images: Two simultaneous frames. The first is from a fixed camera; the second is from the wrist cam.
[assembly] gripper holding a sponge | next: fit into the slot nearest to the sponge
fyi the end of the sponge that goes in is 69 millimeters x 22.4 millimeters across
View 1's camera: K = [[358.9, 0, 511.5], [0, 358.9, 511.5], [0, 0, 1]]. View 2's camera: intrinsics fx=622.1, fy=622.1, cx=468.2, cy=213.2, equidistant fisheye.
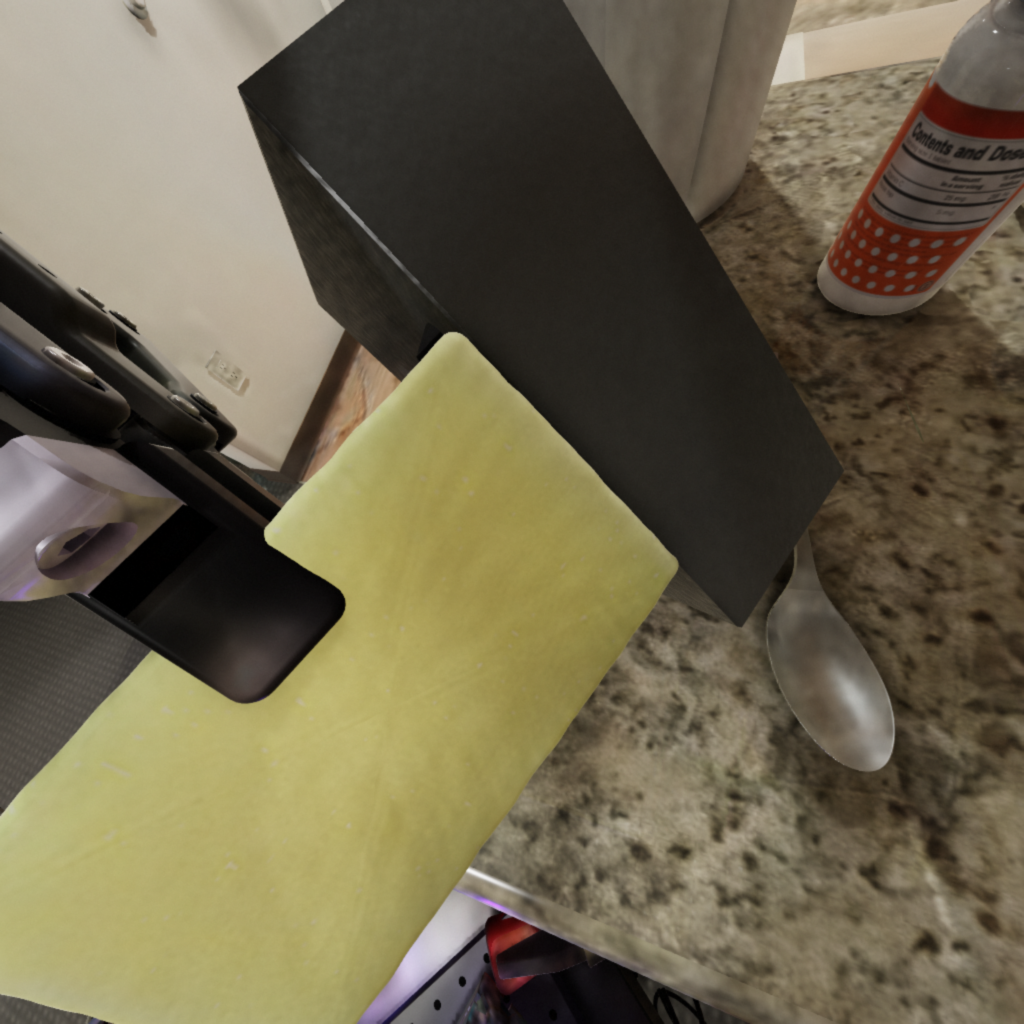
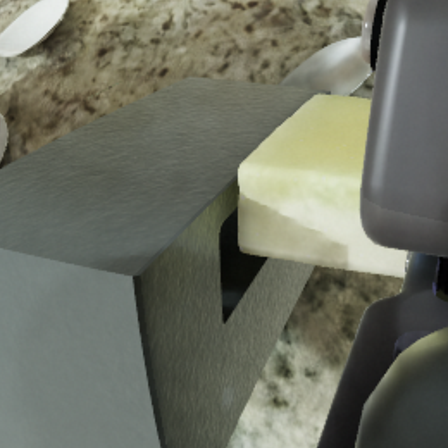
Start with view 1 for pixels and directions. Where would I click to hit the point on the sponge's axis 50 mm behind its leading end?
[416, 643]

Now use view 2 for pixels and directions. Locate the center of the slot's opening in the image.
[268, 216]

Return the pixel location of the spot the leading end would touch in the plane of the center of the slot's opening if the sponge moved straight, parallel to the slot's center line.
[273, 159]

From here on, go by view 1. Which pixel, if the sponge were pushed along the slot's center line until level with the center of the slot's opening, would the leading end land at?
[567, 457]

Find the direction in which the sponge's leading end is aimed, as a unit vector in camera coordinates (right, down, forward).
[0.63, -0.77, 0.15]

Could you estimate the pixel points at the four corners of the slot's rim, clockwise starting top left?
[427, 318], [643, 542], [589, 528], [415, 357]

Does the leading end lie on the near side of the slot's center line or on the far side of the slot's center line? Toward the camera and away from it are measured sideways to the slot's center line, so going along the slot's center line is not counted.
Near side

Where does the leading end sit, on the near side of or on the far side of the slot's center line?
Near side

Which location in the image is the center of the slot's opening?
[529, 450]

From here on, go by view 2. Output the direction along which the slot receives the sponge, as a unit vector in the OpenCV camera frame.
[-0.99, -0.14, -0.04]

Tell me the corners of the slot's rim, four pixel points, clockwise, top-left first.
[304, 135], [300, 210], [223, 326], [218, 226]

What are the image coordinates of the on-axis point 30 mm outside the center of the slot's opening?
[375, 231]

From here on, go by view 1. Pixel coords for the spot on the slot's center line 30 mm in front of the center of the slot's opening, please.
[455, 539]

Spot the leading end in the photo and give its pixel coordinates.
[564, 461]

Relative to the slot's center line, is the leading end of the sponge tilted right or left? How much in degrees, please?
0°

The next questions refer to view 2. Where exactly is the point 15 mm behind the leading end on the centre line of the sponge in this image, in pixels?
[331, 166]

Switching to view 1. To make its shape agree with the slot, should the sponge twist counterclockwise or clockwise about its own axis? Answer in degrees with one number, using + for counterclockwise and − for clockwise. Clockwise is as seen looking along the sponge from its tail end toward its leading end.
-2

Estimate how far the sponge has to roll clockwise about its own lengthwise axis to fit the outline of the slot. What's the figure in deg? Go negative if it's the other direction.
+2

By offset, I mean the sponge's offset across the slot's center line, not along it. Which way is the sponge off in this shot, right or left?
It's off to the right.

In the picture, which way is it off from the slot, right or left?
right

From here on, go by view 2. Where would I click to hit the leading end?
[277, 159]

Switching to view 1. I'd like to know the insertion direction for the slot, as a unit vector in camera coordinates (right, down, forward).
[0.63, -0.77, 0.15]

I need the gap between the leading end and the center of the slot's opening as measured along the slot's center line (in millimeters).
1.1 mm

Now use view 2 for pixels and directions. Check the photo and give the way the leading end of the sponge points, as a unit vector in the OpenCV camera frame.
[-0.99, -0.14, -0.04]

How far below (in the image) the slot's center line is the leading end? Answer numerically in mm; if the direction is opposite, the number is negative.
-15.6

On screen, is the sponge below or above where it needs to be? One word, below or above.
above
